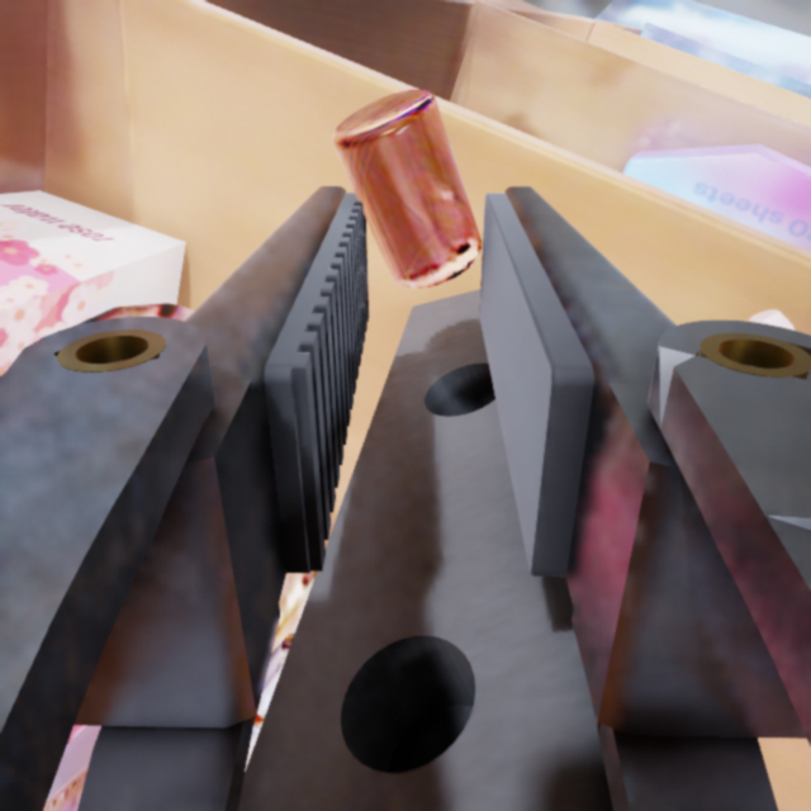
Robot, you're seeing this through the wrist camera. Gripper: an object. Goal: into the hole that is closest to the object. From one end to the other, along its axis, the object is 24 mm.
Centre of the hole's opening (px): [465, 388]
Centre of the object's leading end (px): [437, 261]
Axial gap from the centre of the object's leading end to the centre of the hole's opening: 26 mm
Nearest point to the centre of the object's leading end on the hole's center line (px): [417, 261]
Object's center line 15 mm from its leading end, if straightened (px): [404, 171]
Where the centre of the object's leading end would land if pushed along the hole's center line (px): [484, 392]

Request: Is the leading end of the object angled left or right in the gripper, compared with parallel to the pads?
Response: Right

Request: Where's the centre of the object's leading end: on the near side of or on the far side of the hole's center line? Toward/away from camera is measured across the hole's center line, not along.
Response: Near side

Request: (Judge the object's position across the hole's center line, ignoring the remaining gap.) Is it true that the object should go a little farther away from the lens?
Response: Yes

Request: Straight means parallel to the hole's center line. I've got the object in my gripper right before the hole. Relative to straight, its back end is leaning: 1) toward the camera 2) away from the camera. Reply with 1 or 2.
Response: 1

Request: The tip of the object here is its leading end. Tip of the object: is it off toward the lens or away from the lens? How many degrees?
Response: Away from the lens, 8°
